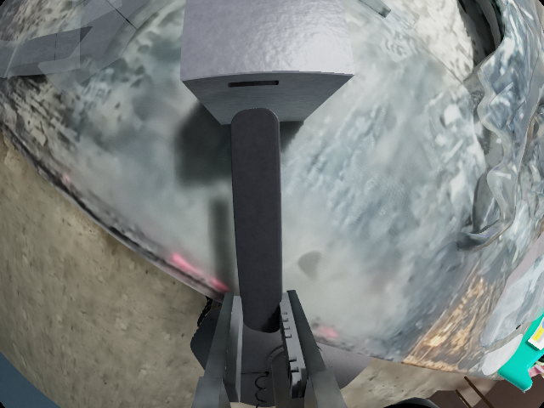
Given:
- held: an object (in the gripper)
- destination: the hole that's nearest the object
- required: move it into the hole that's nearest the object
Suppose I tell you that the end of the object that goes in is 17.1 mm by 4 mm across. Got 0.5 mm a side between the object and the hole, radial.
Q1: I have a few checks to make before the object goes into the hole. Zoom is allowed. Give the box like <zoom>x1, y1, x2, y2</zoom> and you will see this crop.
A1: <zoom>130, 70, 370, 310</zoom>
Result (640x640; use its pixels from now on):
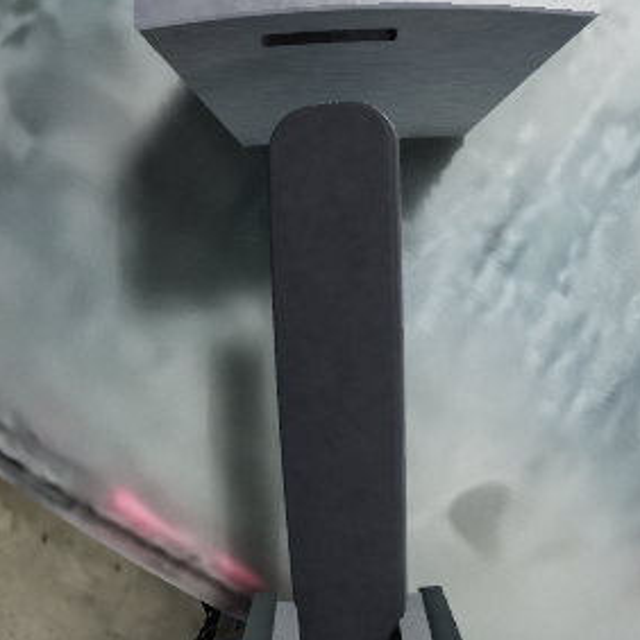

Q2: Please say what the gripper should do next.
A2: Twist the object 19.1 deg clockwise, as seen from its back end. Then slide it straight in.

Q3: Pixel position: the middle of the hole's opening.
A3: (328, 36)

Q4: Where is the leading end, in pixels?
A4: (331, 104)

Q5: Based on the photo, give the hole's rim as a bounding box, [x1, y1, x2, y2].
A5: [258, 28, 399, 47]

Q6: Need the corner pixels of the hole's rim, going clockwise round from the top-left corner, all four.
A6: (258, 35), (399, 28), (395, 40), (262, 47)

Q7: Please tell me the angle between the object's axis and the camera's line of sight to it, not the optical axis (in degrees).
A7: 76.2 deg

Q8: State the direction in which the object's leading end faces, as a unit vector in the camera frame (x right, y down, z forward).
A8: [-0.02, -0.99, -0.17]

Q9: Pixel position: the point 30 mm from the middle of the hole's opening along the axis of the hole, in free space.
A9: (339, 258)

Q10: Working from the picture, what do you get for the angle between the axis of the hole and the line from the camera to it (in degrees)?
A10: 69.7 deg

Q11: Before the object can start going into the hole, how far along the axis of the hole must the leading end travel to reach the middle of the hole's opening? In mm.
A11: 9.7 mm

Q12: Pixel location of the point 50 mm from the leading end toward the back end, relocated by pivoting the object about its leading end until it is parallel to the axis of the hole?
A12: (353, 478)

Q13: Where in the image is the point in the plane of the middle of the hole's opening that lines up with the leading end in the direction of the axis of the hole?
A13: (328, 36)
